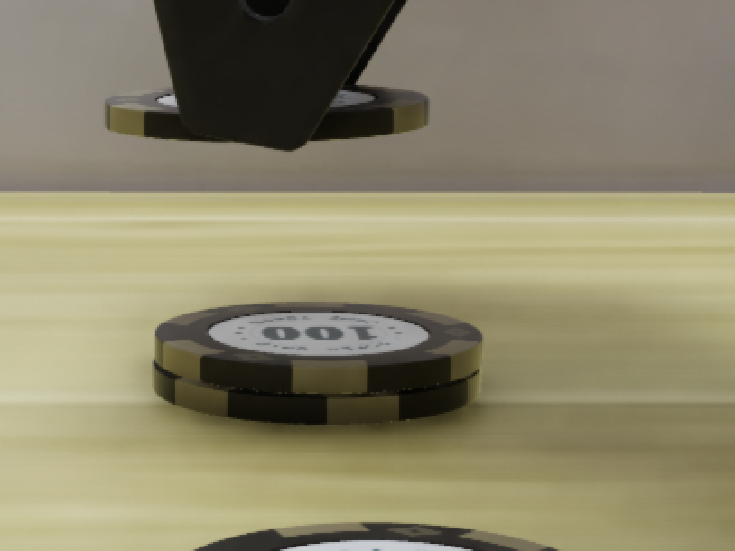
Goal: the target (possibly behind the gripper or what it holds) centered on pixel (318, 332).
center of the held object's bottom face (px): (266, 124)
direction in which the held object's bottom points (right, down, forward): [0.01, 0.98, 0.17]
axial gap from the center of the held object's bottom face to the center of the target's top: 24.3 mm
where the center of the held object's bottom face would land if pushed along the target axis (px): (264, 317)
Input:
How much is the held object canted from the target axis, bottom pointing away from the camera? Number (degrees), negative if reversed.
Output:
-1
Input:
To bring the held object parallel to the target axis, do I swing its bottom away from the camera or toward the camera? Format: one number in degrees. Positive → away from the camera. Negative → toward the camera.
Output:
1
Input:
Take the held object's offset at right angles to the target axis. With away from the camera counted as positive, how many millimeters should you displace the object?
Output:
-8.8 mm
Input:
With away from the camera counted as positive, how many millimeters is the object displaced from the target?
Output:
8.8 mm
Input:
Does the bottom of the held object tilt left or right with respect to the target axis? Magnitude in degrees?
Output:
right, 1°
